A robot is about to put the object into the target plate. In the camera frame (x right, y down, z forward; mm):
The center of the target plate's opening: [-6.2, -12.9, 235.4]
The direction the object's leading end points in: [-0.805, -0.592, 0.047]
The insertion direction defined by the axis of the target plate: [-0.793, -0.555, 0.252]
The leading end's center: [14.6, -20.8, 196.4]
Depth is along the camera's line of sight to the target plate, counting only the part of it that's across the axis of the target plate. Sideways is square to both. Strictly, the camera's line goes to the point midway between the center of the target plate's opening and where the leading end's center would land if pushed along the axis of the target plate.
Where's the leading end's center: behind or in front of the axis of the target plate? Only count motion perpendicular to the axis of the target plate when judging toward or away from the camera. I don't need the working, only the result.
in front

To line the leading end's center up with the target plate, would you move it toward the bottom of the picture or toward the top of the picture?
down

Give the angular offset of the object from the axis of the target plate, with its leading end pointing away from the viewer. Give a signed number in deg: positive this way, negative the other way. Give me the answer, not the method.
-11.8

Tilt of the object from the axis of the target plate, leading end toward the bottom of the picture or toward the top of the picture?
up
